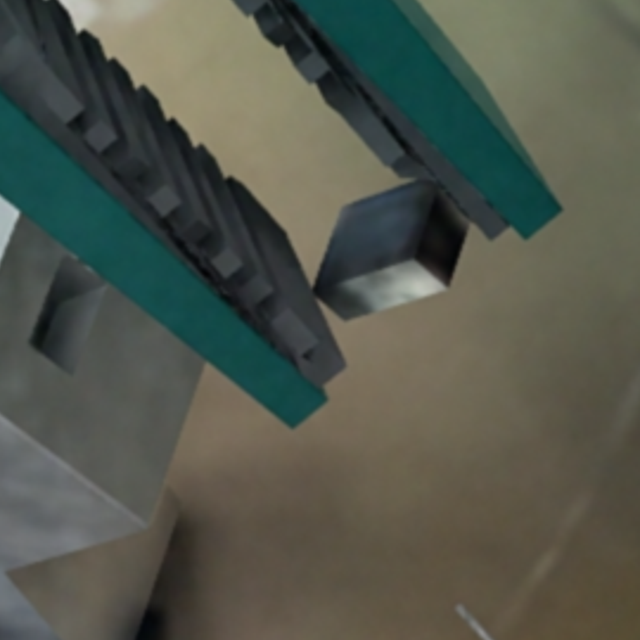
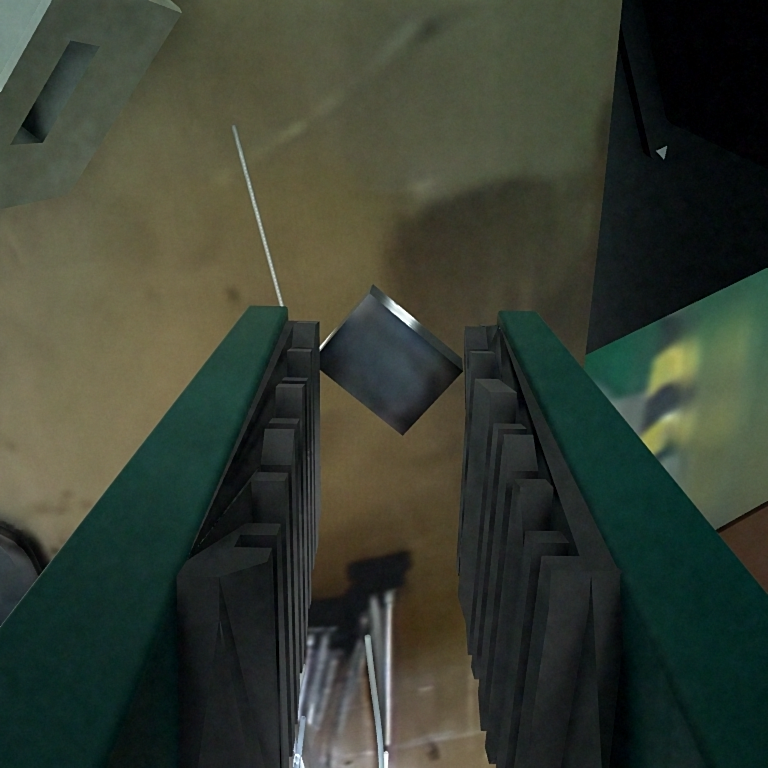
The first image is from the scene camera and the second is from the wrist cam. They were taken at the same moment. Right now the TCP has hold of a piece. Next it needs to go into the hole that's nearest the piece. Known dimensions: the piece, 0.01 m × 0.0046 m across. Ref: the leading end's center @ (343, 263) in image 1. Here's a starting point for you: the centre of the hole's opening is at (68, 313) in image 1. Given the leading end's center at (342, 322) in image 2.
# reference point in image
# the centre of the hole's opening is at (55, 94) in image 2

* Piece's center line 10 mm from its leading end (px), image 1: (421, 237)
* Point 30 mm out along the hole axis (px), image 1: (274, 235)
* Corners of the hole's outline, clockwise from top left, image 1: (64, 250), (107, 284), (72, 377), (28, 343)
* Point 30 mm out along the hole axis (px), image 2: (305, 294)
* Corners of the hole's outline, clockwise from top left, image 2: (70, 40), (100, 46), (42, 142), (10, 144)
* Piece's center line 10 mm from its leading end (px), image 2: (412, 380)
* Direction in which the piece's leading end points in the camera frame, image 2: [-0.77, -0.62, -0.17]
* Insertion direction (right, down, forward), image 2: [-0.78, -0.61, -0.15]
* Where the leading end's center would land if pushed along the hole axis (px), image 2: (72, 107)
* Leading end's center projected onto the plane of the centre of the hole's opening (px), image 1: (99, 352)

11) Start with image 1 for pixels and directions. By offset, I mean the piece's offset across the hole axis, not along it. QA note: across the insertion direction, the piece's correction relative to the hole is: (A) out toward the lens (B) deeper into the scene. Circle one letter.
A

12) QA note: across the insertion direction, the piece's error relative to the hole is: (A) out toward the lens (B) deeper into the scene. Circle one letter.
B

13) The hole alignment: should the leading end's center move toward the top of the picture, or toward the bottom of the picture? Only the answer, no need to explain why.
Up

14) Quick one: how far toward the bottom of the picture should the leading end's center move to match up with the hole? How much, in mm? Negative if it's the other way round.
-4.6

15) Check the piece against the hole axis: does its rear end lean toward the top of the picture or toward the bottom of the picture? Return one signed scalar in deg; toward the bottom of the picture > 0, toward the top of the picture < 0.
1
